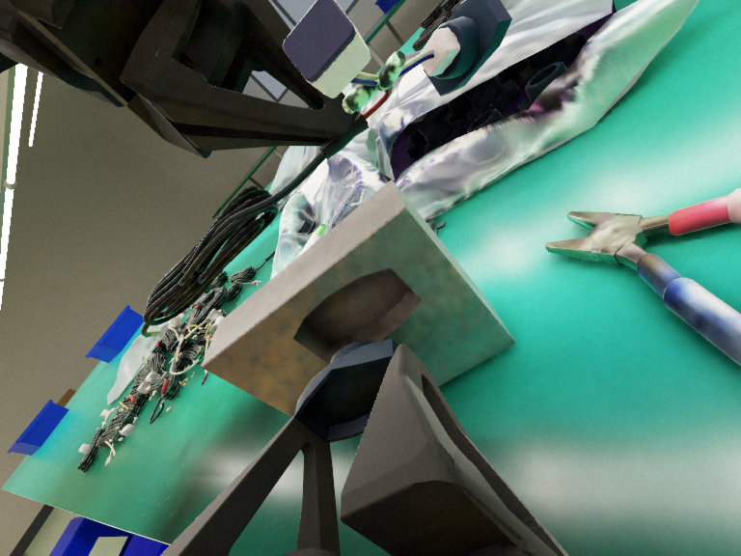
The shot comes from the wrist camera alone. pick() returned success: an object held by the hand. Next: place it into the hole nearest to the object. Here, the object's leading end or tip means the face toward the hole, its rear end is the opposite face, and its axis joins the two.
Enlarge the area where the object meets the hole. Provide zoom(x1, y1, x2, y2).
zoom(230, 210, 450, 430)
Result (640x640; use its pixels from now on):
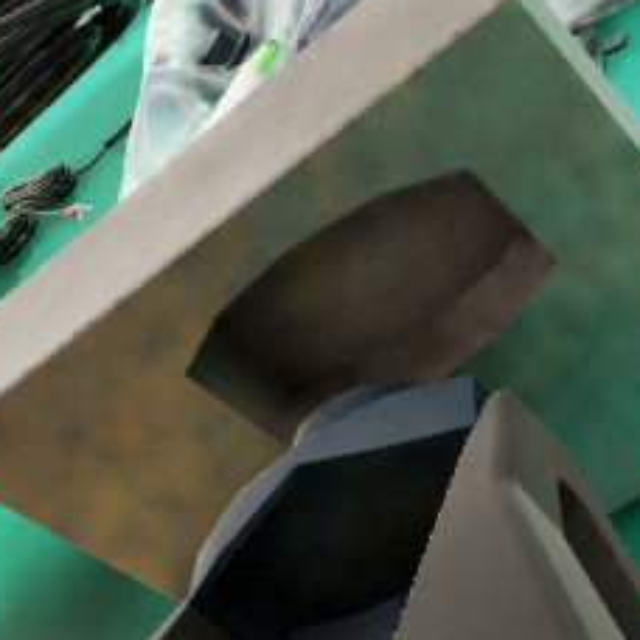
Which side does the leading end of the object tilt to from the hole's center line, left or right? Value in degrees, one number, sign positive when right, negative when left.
+5
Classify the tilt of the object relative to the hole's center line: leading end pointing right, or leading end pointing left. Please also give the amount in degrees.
5° right
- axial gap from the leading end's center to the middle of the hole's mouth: 7 mm
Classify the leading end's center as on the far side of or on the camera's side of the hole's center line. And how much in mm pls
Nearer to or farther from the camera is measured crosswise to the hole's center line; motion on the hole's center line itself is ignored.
19 mm to the far side
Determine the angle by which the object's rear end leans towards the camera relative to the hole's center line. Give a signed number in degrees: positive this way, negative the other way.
+7
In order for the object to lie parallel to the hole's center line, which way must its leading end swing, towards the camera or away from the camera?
towards
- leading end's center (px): (377, 442)
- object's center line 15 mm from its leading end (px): (373, 515)
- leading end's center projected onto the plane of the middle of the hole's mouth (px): (374, 408)
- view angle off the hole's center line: 41°
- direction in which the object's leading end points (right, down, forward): [0.01, -0.45, 0.89]
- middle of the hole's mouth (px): (367, 319)
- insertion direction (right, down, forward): [-0.09, -0.56, 0.83]
